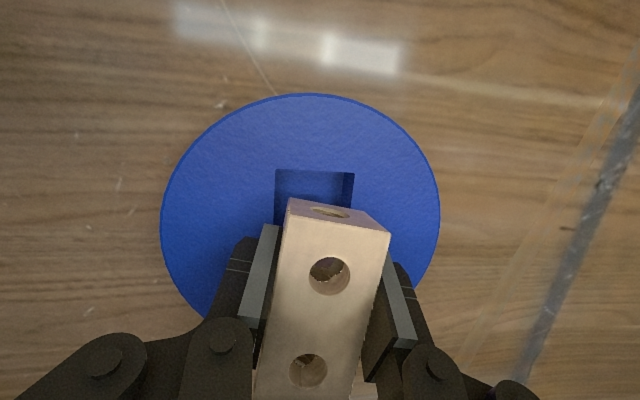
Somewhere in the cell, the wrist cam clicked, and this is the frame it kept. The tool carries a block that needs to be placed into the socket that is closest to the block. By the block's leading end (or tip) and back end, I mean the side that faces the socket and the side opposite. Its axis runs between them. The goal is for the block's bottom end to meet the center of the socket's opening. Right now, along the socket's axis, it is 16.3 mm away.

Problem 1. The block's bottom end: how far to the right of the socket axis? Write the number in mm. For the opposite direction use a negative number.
-2.8
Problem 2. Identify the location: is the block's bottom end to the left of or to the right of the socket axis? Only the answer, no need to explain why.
left
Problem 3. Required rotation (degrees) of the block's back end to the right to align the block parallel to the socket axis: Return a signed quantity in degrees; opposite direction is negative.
+1
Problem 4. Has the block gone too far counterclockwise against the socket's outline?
No
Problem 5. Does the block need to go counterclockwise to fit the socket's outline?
Yes
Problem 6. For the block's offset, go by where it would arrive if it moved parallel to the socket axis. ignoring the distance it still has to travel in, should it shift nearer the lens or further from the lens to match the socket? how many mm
nearer the lens, 7.2 mm
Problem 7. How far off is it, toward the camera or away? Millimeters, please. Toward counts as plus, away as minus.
-7.2 mm
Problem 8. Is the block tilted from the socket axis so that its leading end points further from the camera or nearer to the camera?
further
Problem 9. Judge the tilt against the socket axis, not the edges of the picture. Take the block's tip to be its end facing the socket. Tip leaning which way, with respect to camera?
Away from the camera.
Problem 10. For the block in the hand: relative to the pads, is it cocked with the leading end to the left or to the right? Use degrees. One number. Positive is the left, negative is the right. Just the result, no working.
0
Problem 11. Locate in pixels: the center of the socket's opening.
(310, 241)
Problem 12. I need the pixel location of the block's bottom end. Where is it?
(311, 279)
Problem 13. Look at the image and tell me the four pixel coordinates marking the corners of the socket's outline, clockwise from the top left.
(275, 168), (355, 172), (338, 301), (270, 302)
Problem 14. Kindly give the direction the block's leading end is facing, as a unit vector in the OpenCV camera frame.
[-0.10, -0.17, 0.98]
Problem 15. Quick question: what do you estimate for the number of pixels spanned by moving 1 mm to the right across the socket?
2.3
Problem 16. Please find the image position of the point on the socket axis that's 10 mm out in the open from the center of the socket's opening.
(312, 253)
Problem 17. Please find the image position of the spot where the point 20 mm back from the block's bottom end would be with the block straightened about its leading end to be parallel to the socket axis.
(318, 315)
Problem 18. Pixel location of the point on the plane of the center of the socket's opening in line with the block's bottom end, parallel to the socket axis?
(306, 257)
